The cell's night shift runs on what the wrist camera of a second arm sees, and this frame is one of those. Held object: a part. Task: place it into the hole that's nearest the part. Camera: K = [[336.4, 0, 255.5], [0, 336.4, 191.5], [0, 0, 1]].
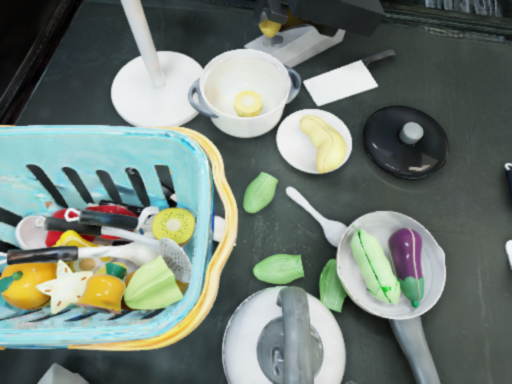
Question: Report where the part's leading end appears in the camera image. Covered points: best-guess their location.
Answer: (269, 37)

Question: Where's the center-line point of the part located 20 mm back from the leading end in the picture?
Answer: (270, 23)

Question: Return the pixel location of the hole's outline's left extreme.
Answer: (262, 43)

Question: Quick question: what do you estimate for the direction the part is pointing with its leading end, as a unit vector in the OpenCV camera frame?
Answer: [0.01, 0.64, 0.77]

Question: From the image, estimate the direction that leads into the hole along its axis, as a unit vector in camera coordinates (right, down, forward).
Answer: [0.21, 0.57, 0.80]

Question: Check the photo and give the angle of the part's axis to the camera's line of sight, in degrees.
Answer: 65 degrees

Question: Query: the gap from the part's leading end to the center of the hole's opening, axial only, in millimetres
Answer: 6 mm

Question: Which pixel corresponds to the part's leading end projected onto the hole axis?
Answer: (272, 37)

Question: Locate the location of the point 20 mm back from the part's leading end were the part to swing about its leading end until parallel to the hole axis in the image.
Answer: (267, 23)

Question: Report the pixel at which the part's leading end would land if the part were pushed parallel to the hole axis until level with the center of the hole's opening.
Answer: (270, 41)

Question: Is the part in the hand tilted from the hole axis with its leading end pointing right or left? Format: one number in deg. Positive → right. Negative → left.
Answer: -12

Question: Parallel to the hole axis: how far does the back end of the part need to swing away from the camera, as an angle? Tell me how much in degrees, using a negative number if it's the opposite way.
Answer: -4

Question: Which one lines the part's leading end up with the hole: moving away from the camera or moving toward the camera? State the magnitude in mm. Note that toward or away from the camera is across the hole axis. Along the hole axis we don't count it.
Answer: Unclear from this view: somewhere between 5 mm toward and 6 mm away. I'd look again from closer, or from another side.
